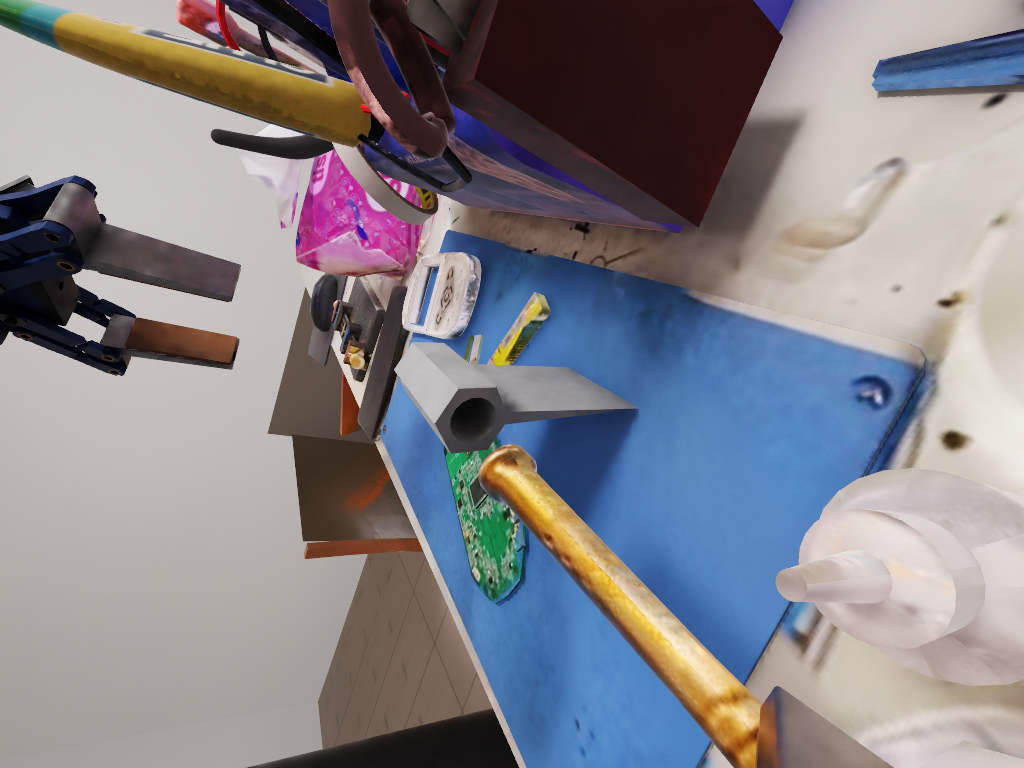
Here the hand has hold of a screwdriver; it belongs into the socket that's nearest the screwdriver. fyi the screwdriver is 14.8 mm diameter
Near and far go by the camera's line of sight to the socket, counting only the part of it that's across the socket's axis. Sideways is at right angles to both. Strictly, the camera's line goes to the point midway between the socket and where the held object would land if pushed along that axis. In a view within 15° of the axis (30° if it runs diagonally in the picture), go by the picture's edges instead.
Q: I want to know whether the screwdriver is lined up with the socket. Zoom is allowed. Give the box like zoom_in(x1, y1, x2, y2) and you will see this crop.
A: zoom_in(390, 330, 660, 600)
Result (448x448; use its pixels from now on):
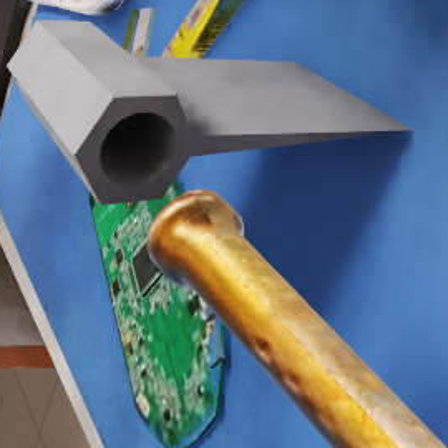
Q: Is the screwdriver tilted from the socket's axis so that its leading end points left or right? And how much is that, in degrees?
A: left, 1°
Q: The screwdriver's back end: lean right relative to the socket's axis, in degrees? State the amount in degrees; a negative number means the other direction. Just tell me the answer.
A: +1
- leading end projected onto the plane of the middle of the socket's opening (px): (128, 161)
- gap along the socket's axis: 24.1 mm
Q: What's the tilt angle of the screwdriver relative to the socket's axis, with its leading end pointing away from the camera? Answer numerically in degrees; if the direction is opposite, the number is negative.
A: -7
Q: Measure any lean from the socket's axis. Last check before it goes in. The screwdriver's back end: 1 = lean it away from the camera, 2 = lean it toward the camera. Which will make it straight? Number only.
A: 2
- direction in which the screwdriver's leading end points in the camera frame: [-0.52, -0.42, 0.74]
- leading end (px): (183, 224)
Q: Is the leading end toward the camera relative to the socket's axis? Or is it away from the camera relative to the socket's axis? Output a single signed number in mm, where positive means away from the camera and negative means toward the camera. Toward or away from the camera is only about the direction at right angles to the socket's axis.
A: +0.2
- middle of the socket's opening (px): (138, 150)
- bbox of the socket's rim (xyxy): [100, 112, 175, 187]
